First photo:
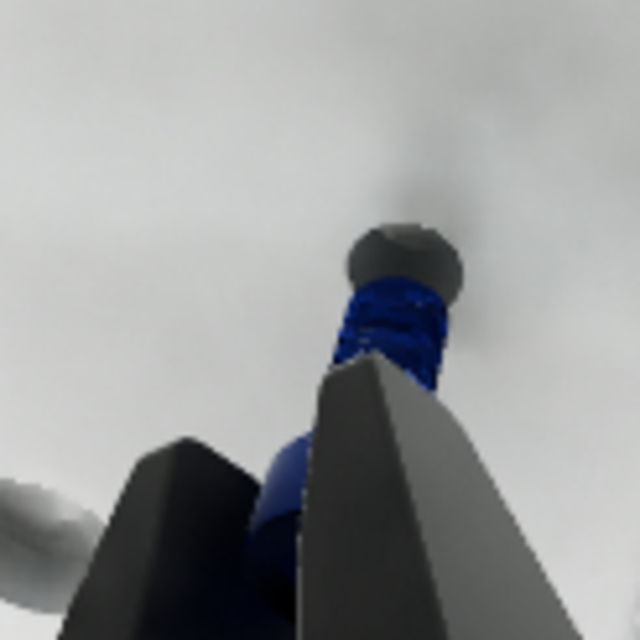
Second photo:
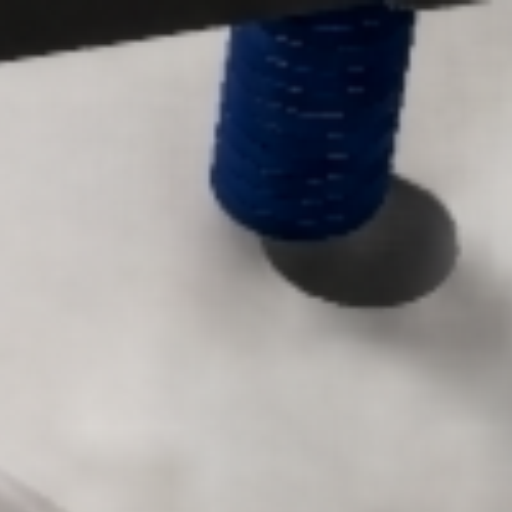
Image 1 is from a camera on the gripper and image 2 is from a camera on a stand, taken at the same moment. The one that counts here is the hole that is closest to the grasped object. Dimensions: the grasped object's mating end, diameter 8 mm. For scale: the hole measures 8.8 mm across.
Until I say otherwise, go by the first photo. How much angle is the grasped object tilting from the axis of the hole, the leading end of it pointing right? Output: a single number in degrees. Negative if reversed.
0
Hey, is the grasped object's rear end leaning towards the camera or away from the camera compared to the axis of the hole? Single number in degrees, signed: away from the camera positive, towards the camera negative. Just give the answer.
0
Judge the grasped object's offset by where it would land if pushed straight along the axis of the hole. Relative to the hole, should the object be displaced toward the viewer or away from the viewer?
Toward the viewer
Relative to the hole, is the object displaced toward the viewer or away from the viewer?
Away from the viewer
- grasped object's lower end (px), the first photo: (398, 314)
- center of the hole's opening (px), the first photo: (404, 272)
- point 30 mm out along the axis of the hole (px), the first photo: (339, 551)
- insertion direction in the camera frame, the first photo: [0.17, -0.59, 0.79]
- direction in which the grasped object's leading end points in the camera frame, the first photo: [0.17, -0.59, 0.79]
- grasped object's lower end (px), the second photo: (298, 184)
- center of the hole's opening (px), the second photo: (359, 235)
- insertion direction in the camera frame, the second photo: [-0.09, 0.63, 0.77]
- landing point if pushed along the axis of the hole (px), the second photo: (297, 193)
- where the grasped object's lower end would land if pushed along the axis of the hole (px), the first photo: (399, 310)
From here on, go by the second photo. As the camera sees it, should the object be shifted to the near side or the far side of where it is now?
the near side
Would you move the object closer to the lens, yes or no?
Yes
